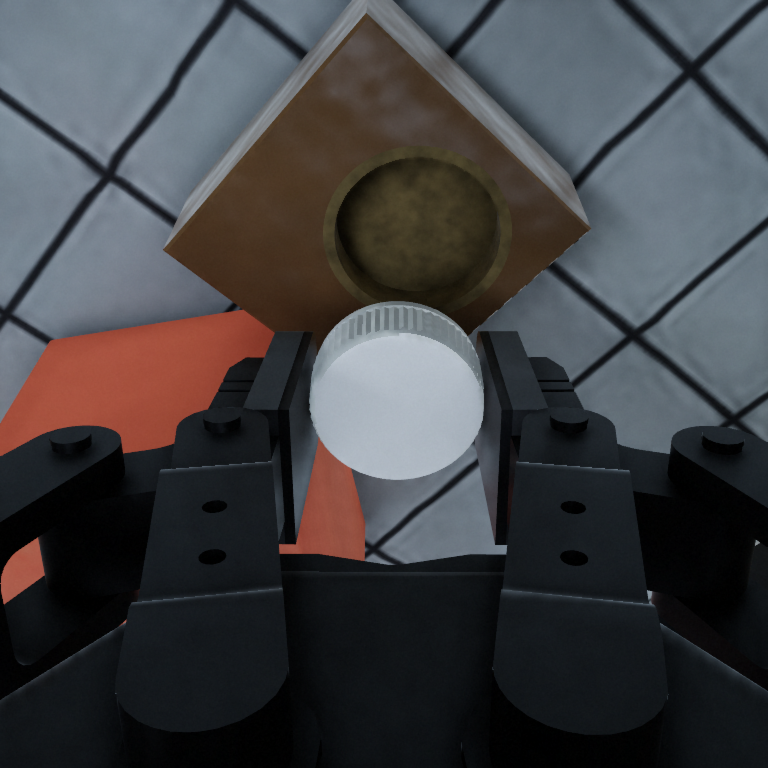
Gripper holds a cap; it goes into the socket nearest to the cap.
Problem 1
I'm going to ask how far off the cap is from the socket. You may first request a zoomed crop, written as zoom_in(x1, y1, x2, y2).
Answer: zoom_in(200, 40, 650, 490)
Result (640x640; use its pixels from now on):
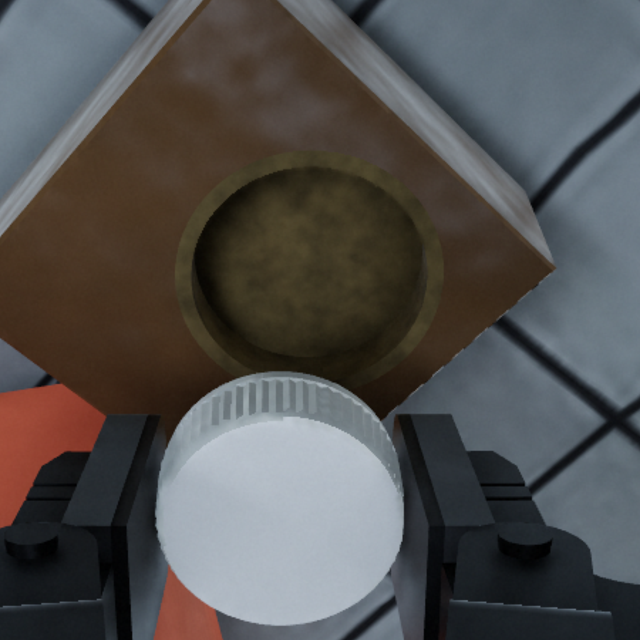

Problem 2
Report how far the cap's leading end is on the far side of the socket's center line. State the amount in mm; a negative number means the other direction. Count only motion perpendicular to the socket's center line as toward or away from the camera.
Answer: 16.6

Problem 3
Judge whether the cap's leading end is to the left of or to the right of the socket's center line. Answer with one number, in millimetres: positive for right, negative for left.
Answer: -4.1

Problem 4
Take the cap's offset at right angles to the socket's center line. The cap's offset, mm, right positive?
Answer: -4.1 mm

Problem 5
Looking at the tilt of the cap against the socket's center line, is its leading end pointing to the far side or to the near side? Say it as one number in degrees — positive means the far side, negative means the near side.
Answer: 6

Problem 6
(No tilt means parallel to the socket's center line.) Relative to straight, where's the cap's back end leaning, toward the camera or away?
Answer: It's leaning toward the camera.

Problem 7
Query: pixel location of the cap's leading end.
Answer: (280, 477)

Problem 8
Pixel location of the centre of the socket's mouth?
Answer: (309, 280)

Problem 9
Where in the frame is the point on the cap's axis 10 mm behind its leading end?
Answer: (280, 518)

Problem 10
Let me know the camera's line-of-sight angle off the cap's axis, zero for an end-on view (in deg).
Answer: 28 degrees

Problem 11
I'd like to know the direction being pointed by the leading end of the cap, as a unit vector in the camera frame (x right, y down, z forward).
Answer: [0.01, -0.48, 0.88]

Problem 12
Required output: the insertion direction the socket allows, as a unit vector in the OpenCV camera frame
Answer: [0.01, -0.57, 0.82]

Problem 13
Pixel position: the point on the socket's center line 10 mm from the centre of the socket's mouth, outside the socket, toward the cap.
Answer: (310, 316)

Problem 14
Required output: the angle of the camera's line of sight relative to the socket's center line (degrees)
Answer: 26 degrees

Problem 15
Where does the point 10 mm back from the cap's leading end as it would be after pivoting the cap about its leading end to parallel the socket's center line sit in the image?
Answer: (280, 525)

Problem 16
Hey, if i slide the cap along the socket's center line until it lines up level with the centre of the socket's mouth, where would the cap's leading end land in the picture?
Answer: (280, 391)
